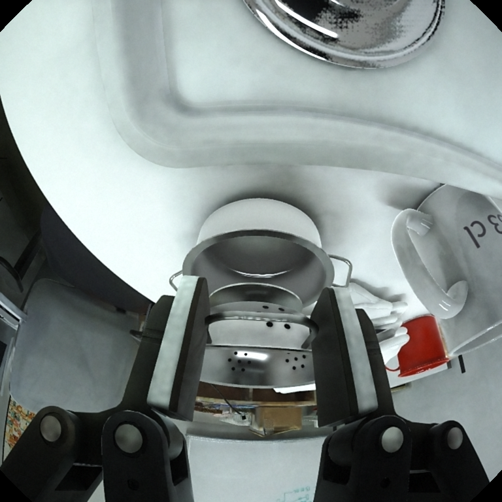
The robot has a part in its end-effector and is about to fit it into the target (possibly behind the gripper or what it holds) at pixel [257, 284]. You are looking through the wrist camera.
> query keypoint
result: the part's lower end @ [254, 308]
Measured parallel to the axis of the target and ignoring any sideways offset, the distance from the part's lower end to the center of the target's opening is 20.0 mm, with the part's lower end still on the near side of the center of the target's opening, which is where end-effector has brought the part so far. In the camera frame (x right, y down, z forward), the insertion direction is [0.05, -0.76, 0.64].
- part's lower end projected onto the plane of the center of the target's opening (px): [255, 280]
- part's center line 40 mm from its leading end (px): [251, 375]
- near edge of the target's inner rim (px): [259, 236]
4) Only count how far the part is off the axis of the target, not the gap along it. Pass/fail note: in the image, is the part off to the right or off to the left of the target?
Off to the left
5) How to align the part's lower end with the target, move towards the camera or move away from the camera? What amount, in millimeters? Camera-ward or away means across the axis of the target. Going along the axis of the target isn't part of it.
away, 4.6 mm
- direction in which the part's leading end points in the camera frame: [0.05, -0.75, 0.66]
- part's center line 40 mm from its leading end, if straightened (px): [251, 375]
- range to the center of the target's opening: 15.1 cm
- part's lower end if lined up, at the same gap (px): [256, 312]
